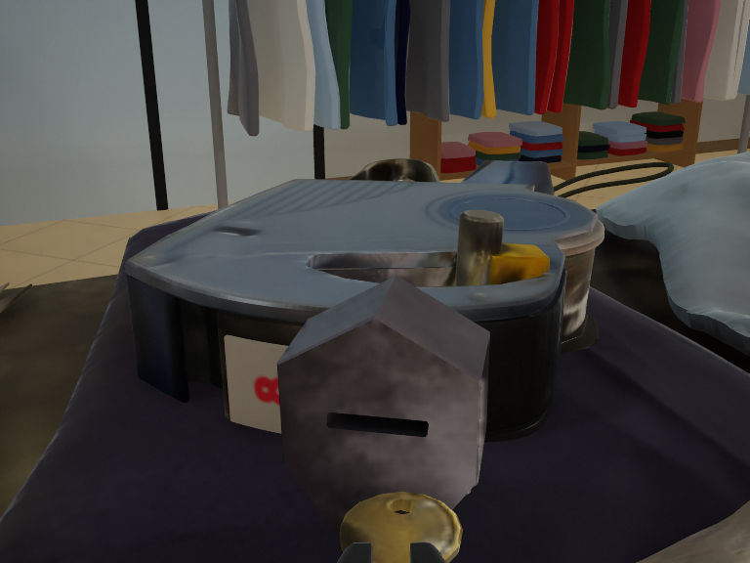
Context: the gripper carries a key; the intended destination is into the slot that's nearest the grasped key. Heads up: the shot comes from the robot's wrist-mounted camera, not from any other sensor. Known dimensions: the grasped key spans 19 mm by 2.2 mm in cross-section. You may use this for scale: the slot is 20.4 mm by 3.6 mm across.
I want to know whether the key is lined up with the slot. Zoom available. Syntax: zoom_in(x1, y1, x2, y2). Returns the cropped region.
zoom_in(240, 223, 580, 563)
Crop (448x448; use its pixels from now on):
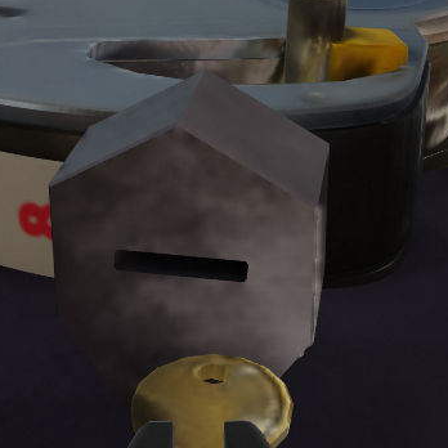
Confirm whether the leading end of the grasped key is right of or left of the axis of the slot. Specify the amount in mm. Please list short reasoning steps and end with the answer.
Leading end at [210, 359], slot at [180, 265]
Gap along the axis ≈ 24.5 mm
Pushed straight in, it lands at [240, 259]
Its miss has a component of 55.3 px right
Scale that way ≈ 6.83 px/mm
Offset = 55.3 / 6.83 = 8.1 mm
Final answer: right, 8.1 mm
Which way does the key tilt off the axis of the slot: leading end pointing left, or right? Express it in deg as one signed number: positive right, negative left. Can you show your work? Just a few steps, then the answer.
Leading end at [210, 359]
10 mm back along its center line: [209, 412]
If it were straight, that would be at [195, 410]
The difference has a component of 13.6 px right
At about 8.68 px/mm, that's 13.6 / 8.68 = 1.6 mm
Its tail end leans asin(1.6 / 10) = 9° that way, so its leading end points left
Final answer: -9
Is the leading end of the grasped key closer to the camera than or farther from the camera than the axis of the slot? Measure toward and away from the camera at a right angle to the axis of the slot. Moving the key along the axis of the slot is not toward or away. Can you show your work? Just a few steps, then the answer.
Leading end at [210, 359], slot at [180, 265]
Gap along the axis ≈ 24.5 mm
Pushed straight in, it lands at [240, 259]
Its miss has a component of 26.3 px closer to the camera
Scale that way ≈ 5.82 px/mm
Offset = 26.3 / 5.82 = 4.5 mm
Final answer: closer
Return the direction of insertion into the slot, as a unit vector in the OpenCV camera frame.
[0.21, -0.35, 0.91]
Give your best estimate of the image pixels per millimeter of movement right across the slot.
6.8
